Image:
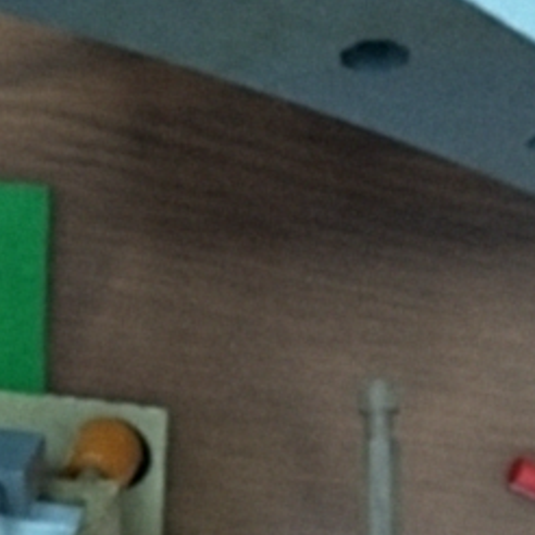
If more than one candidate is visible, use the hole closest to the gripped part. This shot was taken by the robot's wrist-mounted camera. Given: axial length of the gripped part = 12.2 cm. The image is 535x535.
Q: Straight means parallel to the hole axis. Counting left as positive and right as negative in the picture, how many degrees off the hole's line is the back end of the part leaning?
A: 3°

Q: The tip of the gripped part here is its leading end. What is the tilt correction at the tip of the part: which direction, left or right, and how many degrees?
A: Left, 3°

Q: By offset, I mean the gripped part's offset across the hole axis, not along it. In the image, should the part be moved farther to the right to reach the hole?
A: Yes

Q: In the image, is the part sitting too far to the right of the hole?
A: No

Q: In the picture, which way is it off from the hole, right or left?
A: left
